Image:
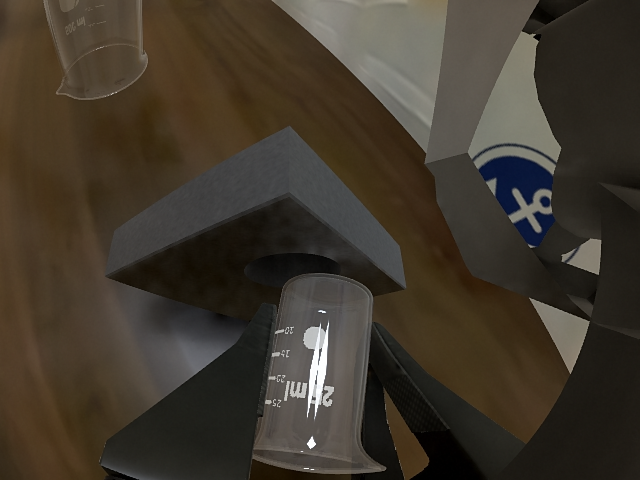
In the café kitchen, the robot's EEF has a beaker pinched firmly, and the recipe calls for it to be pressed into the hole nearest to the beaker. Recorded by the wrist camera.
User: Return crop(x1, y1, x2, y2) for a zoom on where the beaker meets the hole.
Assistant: crop(140, 170, 440, 470)
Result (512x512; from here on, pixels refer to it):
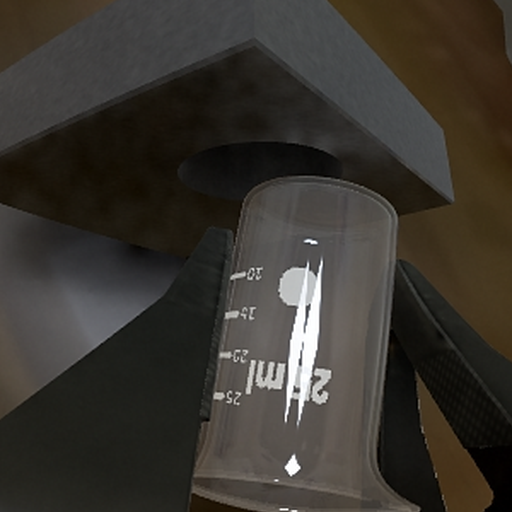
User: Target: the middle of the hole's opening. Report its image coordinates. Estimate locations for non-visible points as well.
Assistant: (260, 175)
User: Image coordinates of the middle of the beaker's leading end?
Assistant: (322, 203)
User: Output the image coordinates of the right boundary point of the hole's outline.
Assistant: (343, 171)
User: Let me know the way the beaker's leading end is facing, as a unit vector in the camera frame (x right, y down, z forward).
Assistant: [0.13, -0.85, 0.51]
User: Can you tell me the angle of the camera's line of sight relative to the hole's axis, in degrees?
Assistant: 69°
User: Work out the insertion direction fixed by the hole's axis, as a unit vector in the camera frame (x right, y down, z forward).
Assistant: [-0.05, -0.89, 0.44]
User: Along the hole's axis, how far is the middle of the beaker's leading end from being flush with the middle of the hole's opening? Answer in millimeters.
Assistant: 5.2 mm
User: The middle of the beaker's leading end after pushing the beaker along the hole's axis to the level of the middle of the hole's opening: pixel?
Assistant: (320, 180)
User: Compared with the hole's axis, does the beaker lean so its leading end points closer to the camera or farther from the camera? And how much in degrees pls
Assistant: farther, 5°
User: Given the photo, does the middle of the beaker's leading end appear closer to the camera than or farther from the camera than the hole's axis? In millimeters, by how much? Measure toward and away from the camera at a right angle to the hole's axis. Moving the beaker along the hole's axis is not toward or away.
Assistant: farther, 4.4 mm
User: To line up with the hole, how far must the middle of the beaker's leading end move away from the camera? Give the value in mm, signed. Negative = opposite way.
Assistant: -4.4
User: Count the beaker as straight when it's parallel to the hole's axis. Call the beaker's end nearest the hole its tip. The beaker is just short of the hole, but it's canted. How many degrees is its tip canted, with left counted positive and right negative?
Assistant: -11°
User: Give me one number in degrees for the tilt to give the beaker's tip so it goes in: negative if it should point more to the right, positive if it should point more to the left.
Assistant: +11°
